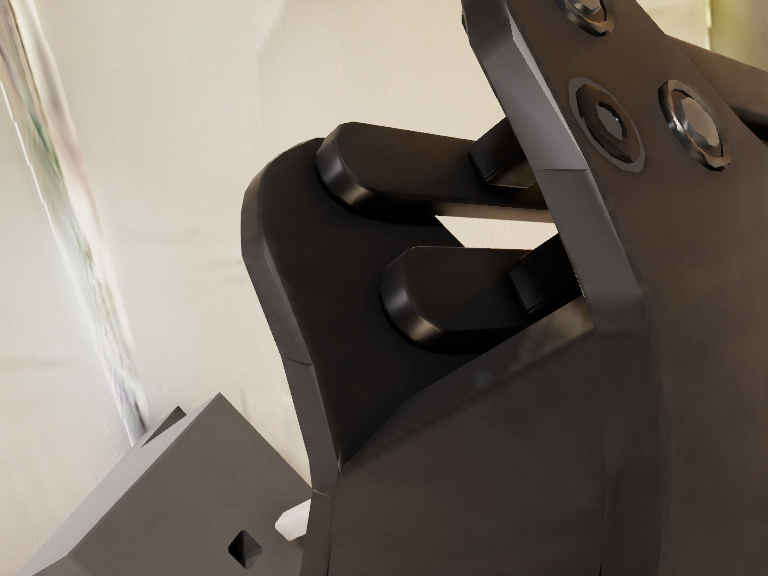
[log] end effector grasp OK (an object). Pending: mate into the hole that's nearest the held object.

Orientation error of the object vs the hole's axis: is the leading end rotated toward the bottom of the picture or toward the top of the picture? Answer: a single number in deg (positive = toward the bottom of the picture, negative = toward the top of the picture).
1
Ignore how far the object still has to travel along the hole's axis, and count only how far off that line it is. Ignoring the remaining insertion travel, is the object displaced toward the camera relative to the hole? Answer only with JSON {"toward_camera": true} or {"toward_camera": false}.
{"toward_camera": false}
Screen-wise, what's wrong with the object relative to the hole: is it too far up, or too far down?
It's too far up on the screen.
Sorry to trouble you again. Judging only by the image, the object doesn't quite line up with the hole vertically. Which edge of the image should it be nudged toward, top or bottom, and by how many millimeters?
Bottom, 1.0 mm
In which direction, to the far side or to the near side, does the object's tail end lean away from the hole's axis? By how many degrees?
Near side, 2 degrees
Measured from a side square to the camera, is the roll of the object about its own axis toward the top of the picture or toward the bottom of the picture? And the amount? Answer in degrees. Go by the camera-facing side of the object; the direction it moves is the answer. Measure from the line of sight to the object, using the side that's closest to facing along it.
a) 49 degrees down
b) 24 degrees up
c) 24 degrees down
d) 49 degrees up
c
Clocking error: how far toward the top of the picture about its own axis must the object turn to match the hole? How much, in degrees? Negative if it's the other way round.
0
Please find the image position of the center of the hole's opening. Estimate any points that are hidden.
(245, 549)
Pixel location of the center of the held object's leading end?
(287, 526)
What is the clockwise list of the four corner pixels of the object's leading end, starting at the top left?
(284, 510), (300, 527), (289, 542), (273, 526)
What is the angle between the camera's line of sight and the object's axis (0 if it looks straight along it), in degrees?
32 degrees
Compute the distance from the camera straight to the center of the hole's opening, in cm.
23.0 cm
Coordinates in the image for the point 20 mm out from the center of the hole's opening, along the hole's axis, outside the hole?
(288, 531)
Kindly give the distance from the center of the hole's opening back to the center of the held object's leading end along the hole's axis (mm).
17.6 mm
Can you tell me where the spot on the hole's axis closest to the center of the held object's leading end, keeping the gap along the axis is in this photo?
(282, 533)
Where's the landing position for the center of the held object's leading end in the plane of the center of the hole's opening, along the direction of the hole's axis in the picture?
(250, 543)
